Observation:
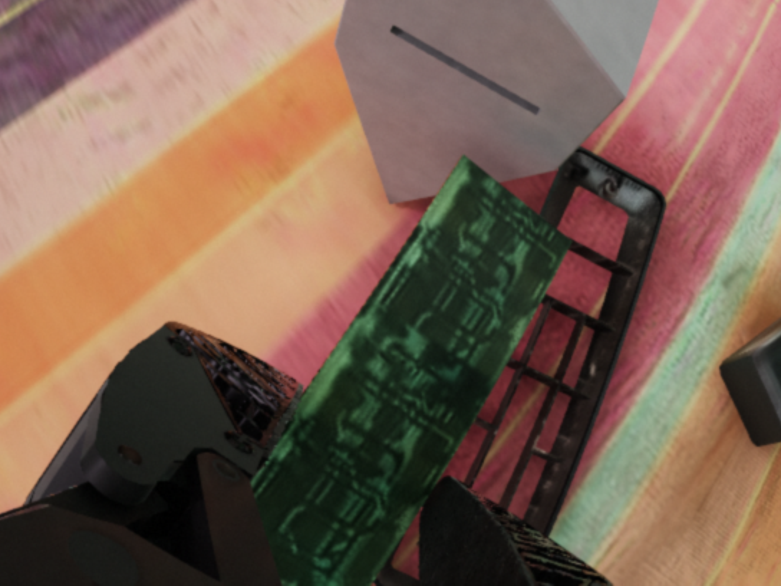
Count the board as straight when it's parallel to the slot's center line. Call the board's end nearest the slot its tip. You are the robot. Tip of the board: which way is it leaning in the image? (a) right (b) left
a
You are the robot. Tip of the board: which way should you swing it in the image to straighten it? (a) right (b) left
b
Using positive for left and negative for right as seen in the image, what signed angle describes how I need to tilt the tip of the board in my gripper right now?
4°
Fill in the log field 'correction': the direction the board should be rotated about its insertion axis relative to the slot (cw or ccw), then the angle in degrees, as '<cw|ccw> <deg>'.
ccw 13
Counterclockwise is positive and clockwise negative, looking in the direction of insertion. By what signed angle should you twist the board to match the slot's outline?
+13°
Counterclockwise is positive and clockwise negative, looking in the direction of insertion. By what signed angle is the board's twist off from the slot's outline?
-13°
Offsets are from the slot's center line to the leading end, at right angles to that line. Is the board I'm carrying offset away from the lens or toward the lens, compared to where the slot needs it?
It's offset away from the lens.
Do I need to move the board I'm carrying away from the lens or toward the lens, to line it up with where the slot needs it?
I need to move it toward the lens.
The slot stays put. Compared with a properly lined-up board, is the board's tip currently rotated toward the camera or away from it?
The tip is rotated 3° toward the camera.
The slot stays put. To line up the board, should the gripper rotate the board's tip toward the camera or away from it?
Rotate the tip 3° away from the camera.
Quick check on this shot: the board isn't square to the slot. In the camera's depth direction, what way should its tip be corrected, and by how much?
Away from the camera, 3°
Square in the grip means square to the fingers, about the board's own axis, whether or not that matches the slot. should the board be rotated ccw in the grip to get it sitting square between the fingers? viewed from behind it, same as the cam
yes
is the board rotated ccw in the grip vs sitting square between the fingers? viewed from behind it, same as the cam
no
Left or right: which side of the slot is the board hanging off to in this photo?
right
